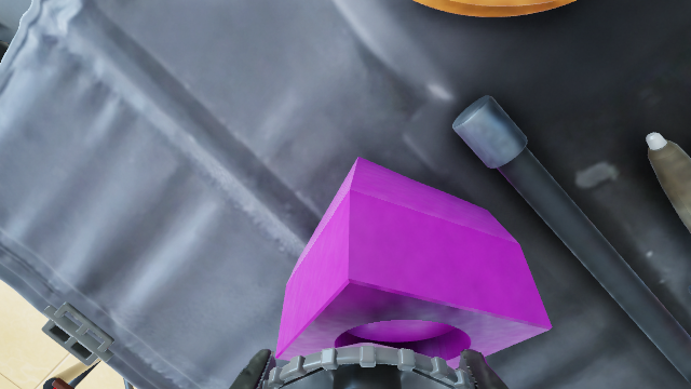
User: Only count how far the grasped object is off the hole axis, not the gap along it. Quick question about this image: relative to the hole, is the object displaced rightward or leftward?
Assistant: It's displaced leftward.
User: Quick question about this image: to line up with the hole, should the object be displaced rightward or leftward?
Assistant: It should be displaced rightward.
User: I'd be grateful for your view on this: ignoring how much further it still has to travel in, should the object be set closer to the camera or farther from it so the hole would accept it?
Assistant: farther
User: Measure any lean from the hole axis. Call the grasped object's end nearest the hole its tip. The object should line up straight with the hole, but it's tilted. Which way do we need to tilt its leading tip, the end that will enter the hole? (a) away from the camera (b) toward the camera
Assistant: b
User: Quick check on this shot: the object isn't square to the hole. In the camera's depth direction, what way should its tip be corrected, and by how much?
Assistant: Toward the camera, 8°
